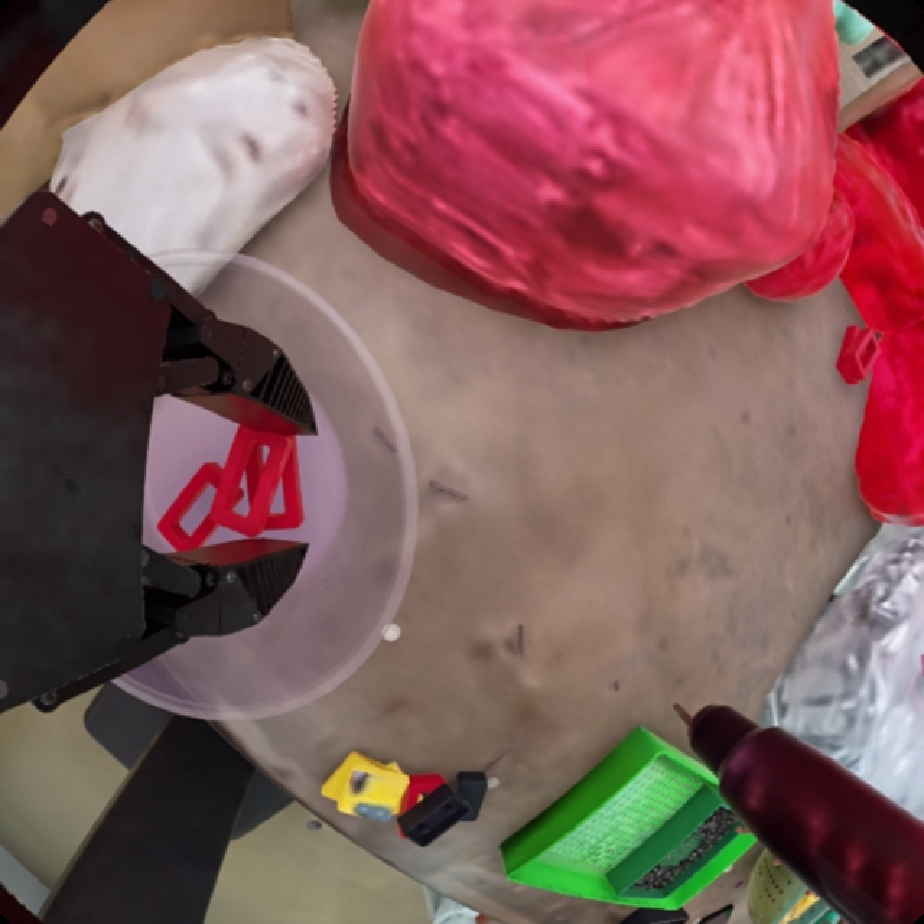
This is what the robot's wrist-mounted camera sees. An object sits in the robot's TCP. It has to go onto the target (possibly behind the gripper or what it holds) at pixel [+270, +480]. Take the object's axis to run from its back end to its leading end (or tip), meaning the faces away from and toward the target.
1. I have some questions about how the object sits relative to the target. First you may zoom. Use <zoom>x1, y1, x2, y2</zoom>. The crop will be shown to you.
<zoom>170, 360, 380, 570</zoom>
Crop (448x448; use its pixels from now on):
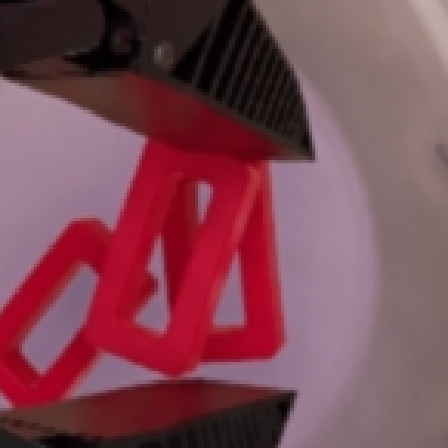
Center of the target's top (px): (213, 257)
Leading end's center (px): (178, 256)
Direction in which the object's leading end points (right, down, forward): [-0.17, 0.08, 0.98]
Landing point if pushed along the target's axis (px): (183, 254)
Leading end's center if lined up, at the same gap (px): (208, 259)
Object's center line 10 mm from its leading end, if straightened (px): (163, 261)

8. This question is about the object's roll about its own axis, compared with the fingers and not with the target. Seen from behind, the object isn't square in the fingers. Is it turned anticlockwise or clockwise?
clockwise

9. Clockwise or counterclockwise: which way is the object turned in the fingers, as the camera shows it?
clockwise

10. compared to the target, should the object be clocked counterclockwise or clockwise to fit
counterclockwise

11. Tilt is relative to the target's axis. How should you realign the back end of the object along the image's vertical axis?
Tilt it down

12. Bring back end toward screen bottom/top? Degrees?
Toward screen bottom, 8°

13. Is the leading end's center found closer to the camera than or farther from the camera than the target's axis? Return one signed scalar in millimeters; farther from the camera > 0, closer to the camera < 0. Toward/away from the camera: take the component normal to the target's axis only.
+6.3

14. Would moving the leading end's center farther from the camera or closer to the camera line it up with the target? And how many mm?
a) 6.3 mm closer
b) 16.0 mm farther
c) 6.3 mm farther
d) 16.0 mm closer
a
